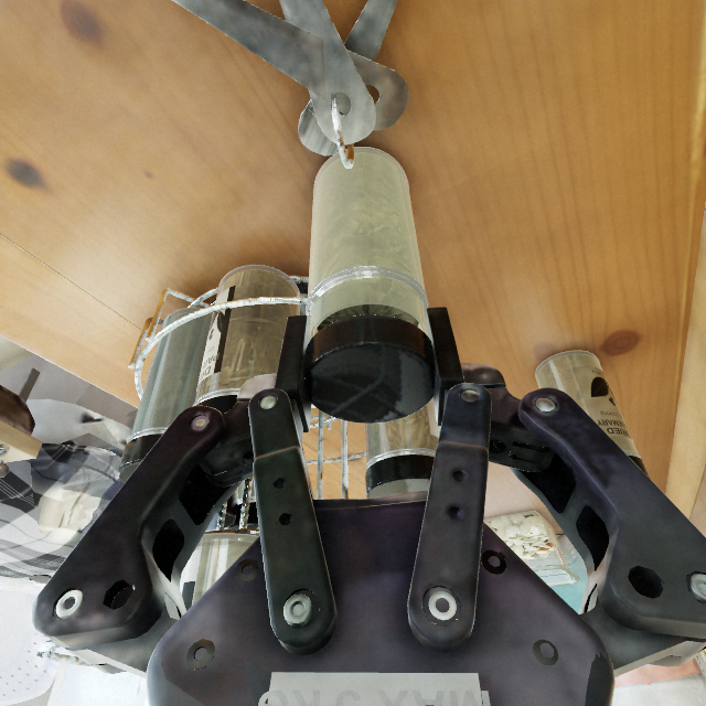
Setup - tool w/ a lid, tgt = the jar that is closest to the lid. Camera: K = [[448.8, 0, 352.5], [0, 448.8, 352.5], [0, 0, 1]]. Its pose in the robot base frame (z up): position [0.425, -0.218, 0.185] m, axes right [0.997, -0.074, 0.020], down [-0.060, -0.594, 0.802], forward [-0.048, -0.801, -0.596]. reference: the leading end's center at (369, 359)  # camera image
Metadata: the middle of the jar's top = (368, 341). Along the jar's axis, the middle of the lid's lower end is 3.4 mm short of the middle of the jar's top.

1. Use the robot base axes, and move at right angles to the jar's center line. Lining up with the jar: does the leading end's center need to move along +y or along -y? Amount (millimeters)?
+y, 6 mm

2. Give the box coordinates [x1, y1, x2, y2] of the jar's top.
[309, 301, 427, 374]

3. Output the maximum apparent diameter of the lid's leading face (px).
130 px

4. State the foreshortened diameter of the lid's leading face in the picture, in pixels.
83 px

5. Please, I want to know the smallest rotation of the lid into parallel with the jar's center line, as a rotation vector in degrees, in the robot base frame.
[4, 1, 0]

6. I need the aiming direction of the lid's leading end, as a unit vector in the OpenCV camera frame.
[0.00, -0.76, 0.65]

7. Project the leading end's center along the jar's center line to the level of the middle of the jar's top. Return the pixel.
(369, 352)

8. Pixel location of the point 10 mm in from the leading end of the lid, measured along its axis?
(370, 382)

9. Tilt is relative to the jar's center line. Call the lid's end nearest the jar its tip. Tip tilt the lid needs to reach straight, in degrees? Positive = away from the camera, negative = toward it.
-4°

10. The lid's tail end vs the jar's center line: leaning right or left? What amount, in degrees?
left, 1 degree

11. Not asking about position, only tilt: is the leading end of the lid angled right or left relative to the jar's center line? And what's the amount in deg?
right, 1 degree

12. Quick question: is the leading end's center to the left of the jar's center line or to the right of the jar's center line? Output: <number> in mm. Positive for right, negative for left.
0

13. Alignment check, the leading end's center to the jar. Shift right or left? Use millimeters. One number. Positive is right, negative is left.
0

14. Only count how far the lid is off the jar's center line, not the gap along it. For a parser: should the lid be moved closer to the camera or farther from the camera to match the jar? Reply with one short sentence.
It should be moved closer to the camera.

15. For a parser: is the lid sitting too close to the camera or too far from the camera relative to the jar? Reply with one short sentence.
It is too far from the camera.
